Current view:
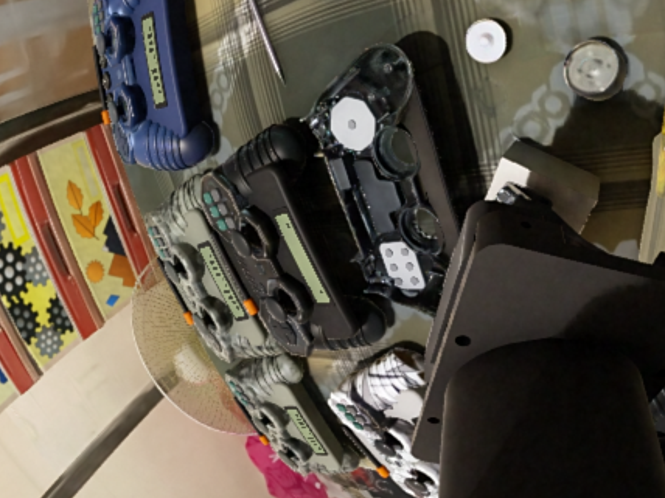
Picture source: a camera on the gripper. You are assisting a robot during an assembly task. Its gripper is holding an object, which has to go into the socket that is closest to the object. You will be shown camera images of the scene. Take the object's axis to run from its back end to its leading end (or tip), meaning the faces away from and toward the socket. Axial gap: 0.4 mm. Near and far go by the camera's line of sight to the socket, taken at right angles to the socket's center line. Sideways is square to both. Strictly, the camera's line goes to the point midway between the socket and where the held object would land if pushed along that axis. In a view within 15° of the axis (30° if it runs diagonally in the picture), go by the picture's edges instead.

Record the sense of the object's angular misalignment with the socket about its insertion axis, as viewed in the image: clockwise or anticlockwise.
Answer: clockwise

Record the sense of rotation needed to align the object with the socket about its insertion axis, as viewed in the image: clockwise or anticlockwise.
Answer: anticlockwise

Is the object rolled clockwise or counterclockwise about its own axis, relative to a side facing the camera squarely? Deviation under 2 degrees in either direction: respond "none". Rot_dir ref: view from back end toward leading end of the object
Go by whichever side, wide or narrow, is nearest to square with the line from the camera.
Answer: Clockwise

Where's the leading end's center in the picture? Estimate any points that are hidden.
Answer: (516, 201)

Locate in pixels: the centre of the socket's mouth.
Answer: (524, 203)

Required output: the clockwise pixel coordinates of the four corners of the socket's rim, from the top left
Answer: (508, 180), (551, 200), (539, 226), (497, 207)

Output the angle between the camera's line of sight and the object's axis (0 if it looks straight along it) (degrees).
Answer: 26

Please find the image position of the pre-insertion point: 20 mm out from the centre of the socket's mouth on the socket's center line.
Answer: (515, 221)

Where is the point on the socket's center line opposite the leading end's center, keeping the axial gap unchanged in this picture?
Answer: (524, 204)

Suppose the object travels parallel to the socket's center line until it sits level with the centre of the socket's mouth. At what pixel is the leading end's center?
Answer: (516, 200)
